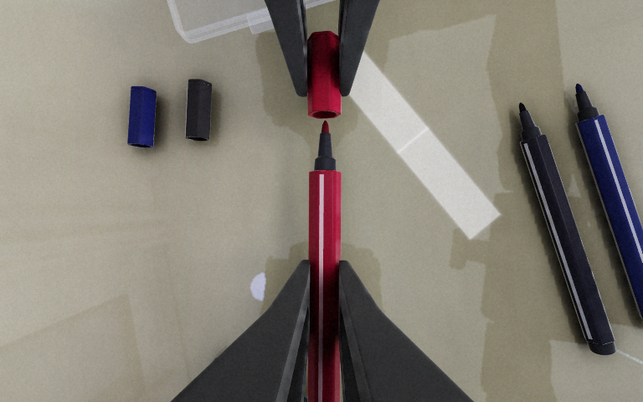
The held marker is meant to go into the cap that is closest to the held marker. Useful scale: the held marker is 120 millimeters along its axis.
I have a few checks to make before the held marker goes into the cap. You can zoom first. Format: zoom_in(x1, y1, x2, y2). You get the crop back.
zoom_in(260, 80, 390, 210)
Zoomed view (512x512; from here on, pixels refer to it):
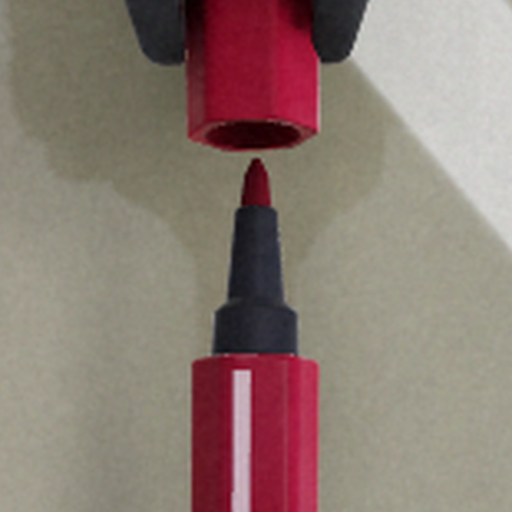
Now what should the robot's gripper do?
It's lined up and straight, so slide it straight in.
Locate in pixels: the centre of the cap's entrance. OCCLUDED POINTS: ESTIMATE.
(252, 136)
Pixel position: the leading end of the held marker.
(256, 157)
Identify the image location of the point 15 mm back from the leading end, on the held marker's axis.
(255, 330)
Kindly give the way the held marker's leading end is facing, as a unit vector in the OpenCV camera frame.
[0.01, -1.00, 0.01]
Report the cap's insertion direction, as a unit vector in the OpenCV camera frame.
[-0.01, -1.00, 0.00]
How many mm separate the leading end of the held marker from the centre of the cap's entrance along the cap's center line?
2.0 mm
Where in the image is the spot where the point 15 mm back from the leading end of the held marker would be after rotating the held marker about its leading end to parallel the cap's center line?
(258, 330)
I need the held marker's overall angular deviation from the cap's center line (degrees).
1
